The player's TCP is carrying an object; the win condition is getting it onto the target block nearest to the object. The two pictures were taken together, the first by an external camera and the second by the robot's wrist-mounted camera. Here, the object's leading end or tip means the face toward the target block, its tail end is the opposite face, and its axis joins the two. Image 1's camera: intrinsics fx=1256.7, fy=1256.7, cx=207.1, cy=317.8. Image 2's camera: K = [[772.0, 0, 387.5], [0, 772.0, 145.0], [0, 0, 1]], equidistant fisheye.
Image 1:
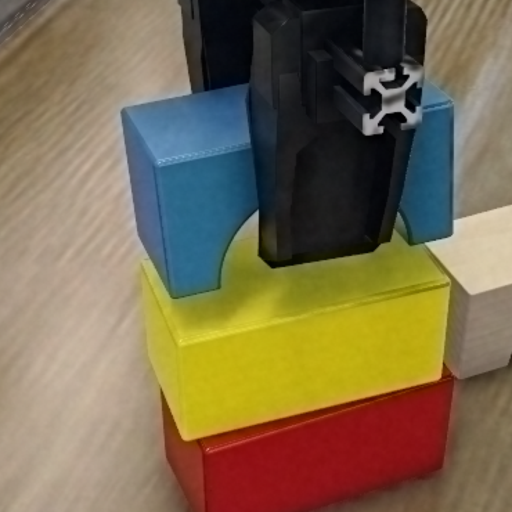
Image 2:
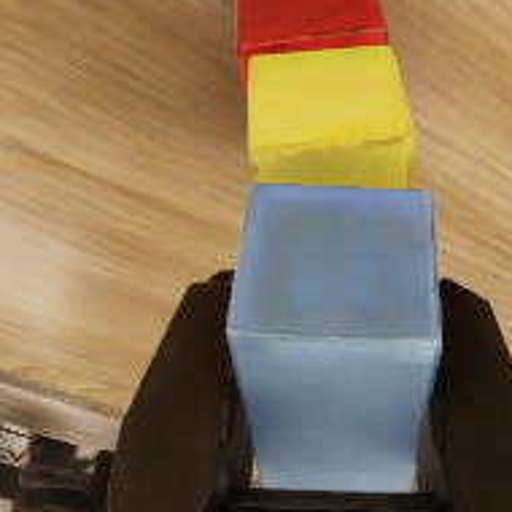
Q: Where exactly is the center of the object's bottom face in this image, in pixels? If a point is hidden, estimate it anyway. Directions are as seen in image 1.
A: (293, 236)
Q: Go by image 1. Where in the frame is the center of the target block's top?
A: (293, 269)
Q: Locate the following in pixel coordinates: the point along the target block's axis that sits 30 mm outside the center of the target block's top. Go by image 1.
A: (294, 149)
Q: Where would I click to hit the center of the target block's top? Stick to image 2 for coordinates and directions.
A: (334, 257)
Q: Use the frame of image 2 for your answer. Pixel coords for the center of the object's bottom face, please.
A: (340, 293)
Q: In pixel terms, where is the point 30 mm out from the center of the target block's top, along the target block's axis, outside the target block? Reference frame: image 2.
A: (355, 387)
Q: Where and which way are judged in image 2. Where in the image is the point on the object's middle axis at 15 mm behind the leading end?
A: (337, 360)
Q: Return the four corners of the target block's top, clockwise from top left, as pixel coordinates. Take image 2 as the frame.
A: (245, 150), (418, 136), (400, 333), (271, 347)
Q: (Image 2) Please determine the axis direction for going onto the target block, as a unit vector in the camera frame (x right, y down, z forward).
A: [-0.16, -0.67, 0.73]
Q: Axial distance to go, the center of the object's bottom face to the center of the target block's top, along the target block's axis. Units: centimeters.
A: 0.89 cm
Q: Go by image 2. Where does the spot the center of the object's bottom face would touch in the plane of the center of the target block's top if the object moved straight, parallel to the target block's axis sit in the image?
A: (335, 257)
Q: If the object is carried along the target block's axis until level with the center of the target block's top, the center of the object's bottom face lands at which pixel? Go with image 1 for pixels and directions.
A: (292, 269)
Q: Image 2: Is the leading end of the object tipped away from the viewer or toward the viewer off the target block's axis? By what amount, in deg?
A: 0 degrees
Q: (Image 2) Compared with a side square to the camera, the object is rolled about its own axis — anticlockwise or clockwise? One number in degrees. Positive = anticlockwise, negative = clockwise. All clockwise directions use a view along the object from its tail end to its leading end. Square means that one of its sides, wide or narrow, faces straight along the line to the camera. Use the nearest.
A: +1
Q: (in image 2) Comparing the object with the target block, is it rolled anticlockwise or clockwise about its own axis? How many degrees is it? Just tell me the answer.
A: 1 degree clockwise
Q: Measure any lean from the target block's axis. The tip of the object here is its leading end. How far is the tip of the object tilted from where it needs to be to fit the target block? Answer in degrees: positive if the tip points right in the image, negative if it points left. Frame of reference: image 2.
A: +9°
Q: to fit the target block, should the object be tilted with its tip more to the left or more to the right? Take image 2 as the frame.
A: left
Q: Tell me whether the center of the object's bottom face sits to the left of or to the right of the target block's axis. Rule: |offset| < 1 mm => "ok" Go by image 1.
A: ok
